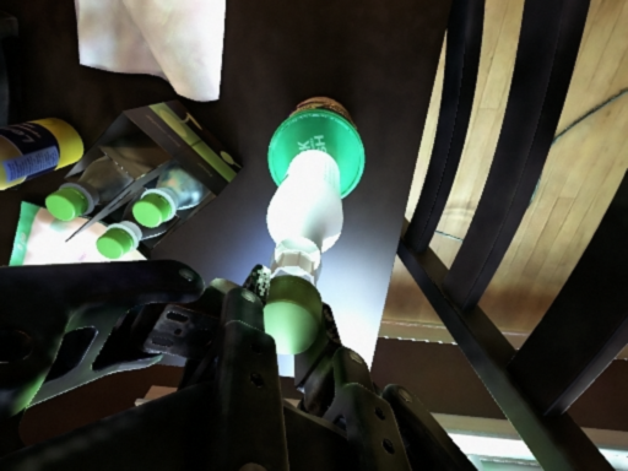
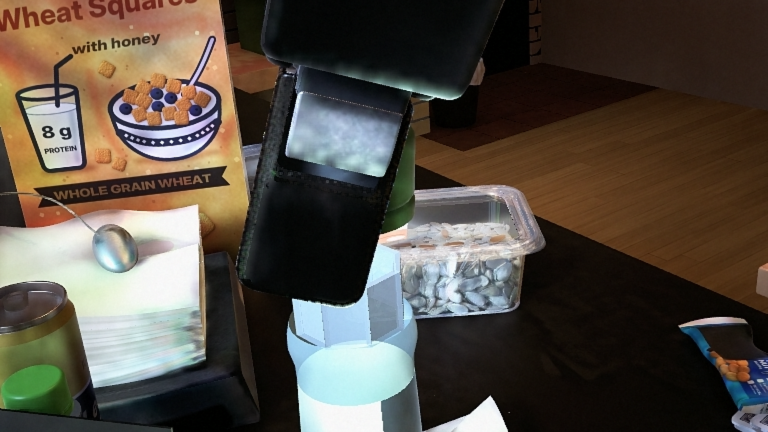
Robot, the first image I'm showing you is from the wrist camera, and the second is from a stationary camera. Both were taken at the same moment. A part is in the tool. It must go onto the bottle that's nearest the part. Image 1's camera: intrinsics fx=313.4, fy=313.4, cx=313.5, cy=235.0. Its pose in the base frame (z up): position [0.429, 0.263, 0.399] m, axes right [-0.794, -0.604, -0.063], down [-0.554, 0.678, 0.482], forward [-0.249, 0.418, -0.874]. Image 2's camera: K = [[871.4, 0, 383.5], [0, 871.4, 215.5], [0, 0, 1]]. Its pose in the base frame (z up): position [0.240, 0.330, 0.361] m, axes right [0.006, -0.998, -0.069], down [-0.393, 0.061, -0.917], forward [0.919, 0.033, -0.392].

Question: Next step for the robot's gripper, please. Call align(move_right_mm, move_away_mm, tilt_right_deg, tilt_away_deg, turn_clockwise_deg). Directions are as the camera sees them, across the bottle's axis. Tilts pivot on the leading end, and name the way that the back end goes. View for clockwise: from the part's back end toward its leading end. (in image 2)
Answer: align(-0.1, 0.5, -4, -2, 0)
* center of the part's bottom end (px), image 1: [289, 302]
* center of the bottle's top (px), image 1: [291, 285]
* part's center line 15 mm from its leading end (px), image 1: [284, 327]
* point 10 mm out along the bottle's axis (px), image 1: [288, 300]
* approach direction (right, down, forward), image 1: [0.06, -0.48, 0.87]
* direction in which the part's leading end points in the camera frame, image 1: [0.05, -0.42, 0.91]
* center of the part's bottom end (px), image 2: [341, 211]
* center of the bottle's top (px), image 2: [345, 264]
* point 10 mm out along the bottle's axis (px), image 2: [341, 216]
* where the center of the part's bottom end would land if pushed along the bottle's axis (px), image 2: [346, 265]
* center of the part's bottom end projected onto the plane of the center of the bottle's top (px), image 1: [292, 286]
